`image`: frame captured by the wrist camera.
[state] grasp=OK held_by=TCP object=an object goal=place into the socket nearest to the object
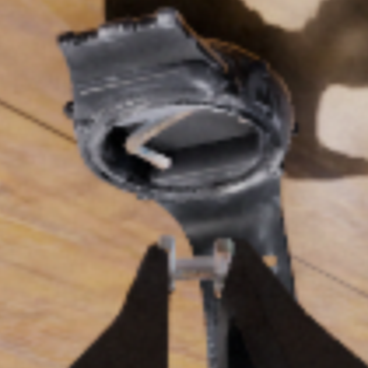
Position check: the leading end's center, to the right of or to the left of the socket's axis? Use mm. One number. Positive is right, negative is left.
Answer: 2.3

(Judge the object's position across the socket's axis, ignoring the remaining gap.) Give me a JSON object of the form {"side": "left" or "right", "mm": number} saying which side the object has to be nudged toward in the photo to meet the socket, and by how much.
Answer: {"side": "left", "mm": 2.3}

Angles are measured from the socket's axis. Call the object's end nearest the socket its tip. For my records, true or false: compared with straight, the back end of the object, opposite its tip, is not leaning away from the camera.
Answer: True

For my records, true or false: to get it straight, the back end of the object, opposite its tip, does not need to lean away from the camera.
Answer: False

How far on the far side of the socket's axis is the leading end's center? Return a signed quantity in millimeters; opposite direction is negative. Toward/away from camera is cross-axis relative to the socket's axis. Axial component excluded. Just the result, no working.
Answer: -4.9
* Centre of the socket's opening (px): [183, 152]
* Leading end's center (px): [195, 256]
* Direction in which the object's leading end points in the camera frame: [-0.03, -0.58, 0.81]
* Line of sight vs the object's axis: 52°
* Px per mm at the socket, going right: 4.6
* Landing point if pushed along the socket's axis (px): [194, 140]
